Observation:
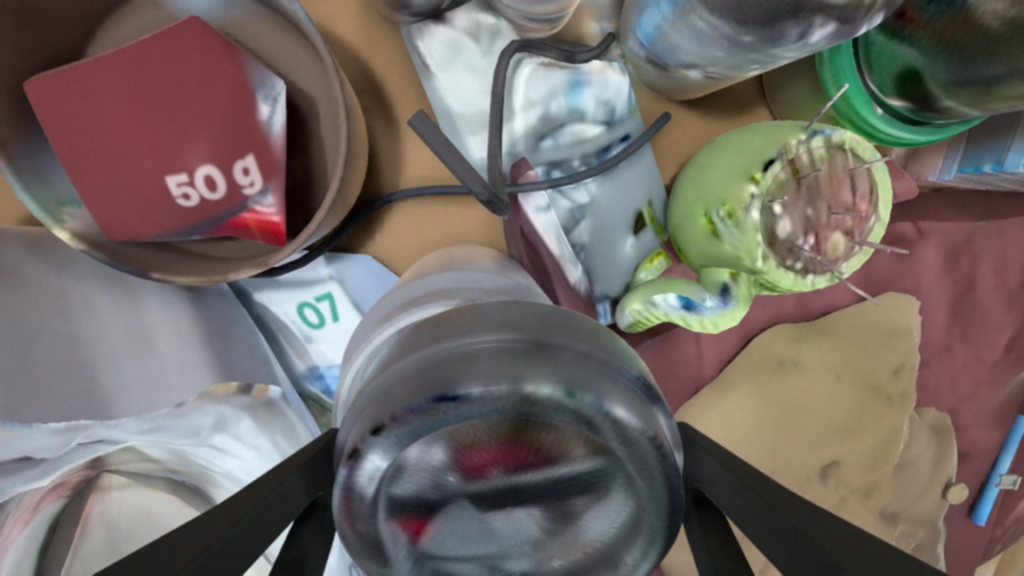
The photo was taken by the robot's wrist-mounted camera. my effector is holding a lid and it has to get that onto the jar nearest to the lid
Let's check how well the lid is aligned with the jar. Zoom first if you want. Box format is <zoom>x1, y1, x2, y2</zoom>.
<zoom>270, 16, 830, 576</zoom>
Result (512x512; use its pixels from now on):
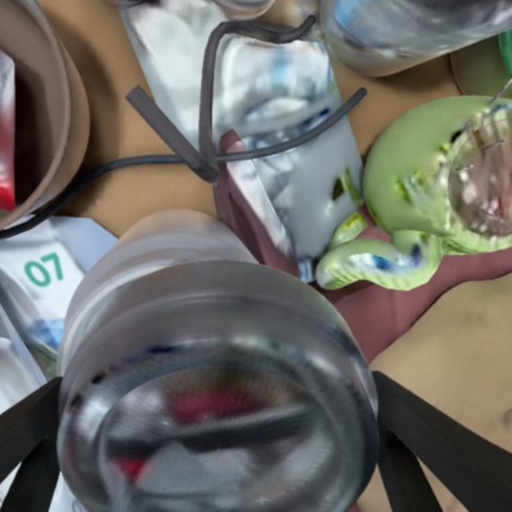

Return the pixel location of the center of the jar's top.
x=177, y=373

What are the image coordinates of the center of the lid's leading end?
x=218, y=381

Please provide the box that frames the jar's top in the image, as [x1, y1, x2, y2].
[55, 258, 293, 475]

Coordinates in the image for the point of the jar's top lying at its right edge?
x=293, y=363

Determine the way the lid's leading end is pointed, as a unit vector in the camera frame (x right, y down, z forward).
[-0.01, -0.41, 0.91]

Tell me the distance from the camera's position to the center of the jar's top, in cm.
13.5 cm

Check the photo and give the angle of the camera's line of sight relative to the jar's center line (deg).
30 degrees

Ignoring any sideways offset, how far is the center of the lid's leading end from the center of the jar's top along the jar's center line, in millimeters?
13 mm

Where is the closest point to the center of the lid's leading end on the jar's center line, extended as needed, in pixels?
x=177, y=397

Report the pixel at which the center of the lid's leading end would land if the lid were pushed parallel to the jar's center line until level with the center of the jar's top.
x=214, y=359

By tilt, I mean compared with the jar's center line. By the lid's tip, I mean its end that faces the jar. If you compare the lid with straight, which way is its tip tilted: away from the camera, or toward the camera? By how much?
Toward the camera, 12 degrees

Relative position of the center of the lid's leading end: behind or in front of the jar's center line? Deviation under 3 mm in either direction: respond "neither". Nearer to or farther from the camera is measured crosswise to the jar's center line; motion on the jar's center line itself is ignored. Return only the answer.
in front

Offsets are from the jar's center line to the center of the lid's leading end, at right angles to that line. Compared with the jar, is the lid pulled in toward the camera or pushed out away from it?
Pulled in

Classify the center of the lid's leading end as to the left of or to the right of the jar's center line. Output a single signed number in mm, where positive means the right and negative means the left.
13

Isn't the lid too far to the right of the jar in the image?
Yes

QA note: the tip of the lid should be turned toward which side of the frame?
Left
